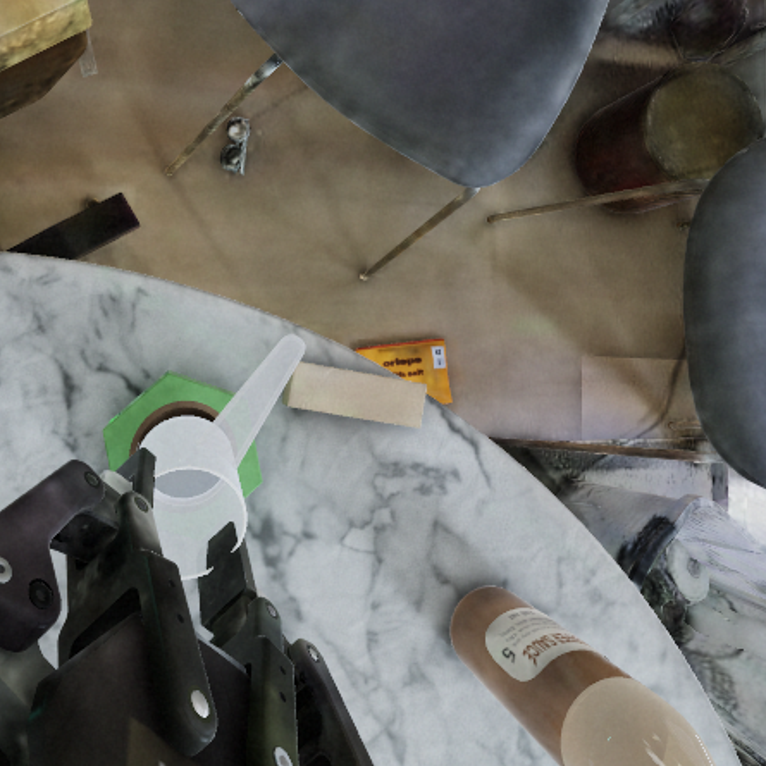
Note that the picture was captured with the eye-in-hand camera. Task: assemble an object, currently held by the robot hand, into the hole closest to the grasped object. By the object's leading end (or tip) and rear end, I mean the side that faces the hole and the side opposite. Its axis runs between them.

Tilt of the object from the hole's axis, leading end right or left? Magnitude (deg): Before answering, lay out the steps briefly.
Leading end at (185,459)
30 mm back along its center line: (185,496)
If it were straight, that would be at (187,476)
The difference has a component of 1.3 px left
At about 2.48 px/mm, that's 1.3 / 2.48 = 0.5 mm
Its rear end leans asin(0.5 / 30) = 1° that way, so its leading end points right
Answer: right, 1 degree

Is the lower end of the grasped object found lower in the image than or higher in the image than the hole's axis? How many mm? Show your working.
Leading end at (185,459), hole at (183,456)
Gap along the axis ≈ 7.6 mm
Pushed straight in, it lands at (184,455)
Its miss has a component of 0.8 px up in the image
Scale that way ≈ 2.11 px/mm
Offset = 0.8 / 2.11 = 0.4 mm
Answer: higher, 0.4 mm

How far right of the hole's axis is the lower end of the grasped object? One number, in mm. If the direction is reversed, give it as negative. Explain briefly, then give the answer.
Leading end at (185,459), hole at (183,456)
Gap along the axis ≈ 7.6 mm
Pushed straight in, it lands at (184,455)
Its miss has a component of 1.0 px right
Scale that way ≈ 2.09 px/mm
Offset = 1.0 / 2.09 = 0.5 mm
Answer: 0.5

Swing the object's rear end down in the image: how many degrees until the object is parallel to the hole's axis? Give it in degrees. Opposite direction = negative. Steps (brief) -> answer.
Leading end at (185,459)
30 mm back along its center line: (185,496)
If it were straight, that would be at (187,476)
The difference has a component of 20.8 px down in the image
At about 2.51 px/mm, that's 20.8 / 2.51 = 8.3 mm
Its rear end leans asin(8.3 / 30) = 16° that way, so its leading end points up in the image
Answer: -16
